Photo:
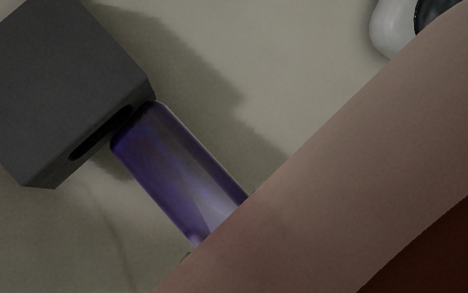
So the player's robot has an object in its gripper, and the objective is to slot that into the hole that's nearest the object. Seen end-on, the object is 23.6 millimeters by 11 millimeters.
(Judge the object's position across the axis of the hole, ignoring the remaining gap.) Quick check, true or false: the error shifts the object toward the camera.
False
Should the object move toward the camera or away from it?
toward
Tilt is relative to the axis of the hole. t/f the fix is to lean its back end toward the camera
false
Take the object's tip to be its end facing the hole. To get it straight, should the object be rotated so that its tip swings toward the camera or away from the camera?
Toward the camera
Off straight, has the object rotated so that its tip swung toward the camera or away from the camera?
Away from the camera
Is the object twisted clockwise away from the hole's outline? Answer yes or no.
No
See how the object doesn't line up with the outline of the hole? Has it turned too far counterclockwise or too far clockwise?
counterclockwise
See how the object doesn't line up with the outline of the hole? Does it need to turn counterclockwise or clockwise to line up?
clockwise
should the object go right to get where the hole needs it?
no
